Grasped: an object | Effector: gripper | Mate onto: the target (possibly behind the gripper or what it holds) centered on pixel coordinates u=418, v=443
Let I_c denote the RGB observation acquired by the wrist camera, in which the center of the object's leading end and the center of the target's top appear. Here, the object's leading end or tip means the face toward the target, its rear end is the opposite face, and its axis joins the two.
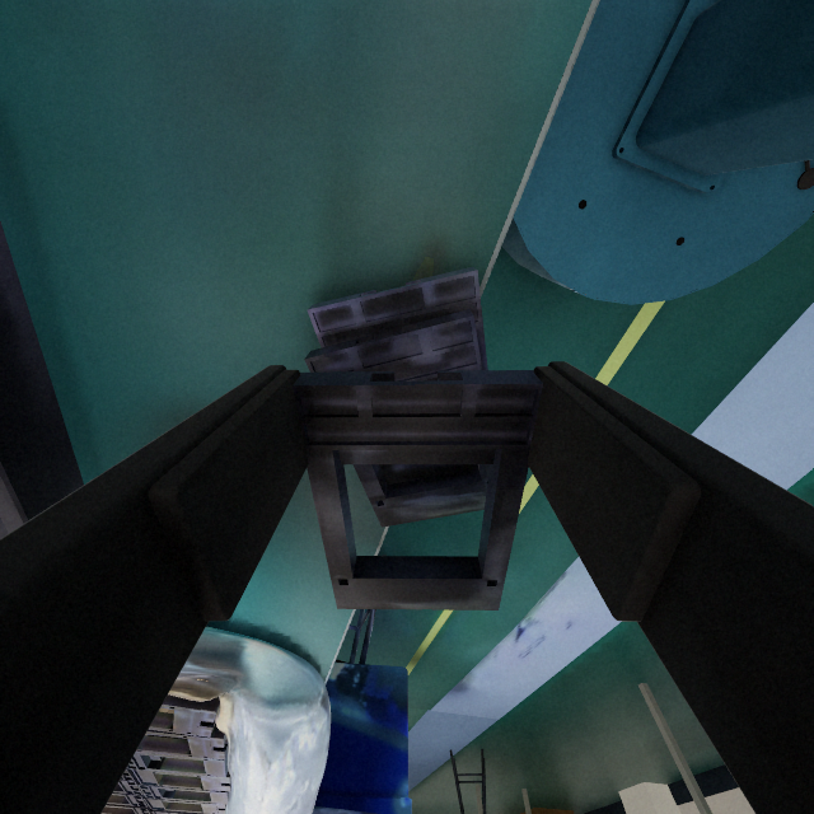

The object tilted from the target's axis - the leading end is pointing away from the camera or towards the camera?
away
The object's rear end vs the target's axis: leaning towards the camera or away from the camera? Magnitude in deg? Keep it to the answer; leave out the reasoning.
2° towards
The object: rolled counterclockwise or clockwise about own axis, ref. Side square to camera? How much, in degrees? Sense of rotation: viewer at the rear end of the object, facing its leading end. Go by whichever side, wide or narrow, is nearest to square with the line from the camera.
0°
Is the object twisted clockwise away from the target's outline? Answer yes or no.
Yes
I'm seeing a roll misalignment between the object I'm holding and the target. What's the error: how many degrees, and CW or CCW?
14° CW
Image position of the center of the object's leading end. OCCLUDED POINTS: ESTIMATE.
(416, 501)
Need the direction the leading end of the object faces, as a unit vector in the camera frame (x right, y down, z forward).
[0.02, -0.48, 0.88]
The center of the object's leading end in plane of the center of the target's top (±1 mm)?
no
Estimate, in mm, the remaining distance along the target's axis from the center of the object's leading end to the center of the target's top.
27.0 mm
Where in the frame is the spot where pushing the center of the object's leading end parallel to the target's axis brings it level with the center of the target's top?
(415, 443)
